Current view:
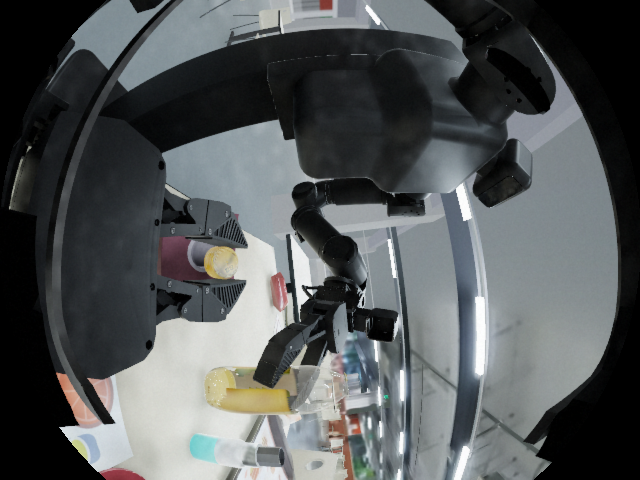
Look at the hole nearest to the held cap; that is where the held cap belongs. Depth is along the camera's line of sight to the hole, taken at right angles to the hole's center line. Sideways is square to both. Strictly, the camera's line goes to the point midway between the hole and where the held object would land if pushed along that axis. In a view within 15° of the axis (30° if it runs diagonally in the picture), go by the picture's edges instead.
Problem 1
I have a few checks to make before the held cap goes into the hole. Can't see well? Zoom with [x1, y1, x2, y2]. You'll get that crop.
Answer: [150, 200, 250, 300]
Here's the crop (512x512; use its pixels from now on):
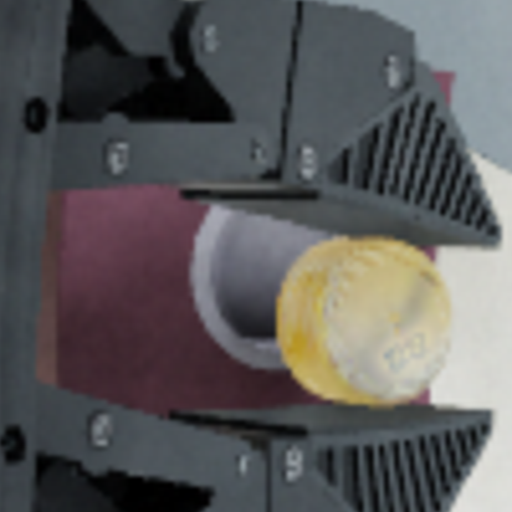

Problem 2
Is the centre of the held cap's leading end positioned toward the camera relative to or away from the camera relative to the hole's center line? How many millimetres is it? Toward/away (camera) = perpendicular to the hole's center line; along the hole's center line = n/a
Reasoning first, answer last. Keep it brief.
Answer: Leading end at (344, 319), hole at (286, 268)
Gap along the axis ≈ 14.3 mm
Pushed straight in, it lands at (313, 306)
Its miss has a component of 38.3 px away from the camera
Scale that way ≈ 4.41 px/mm
Offset = 38.3 / 4.41 = 8.7 mm
So: away, 8.7 mm

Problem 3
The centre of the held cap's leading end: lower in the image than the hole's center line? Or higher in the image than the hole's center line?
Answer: lower
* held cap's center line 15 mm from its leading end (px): (386, 322)
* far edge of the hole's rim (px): (352, 296)
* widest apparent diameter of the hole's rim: 168 px
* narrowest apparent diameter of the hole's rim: 146 px
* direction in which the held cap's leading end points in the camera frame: [-0.85, 0.04, 0.53]
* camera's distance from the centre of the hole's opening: 23.1 cm
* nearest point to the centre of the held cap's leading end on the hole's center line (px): (316, 280)
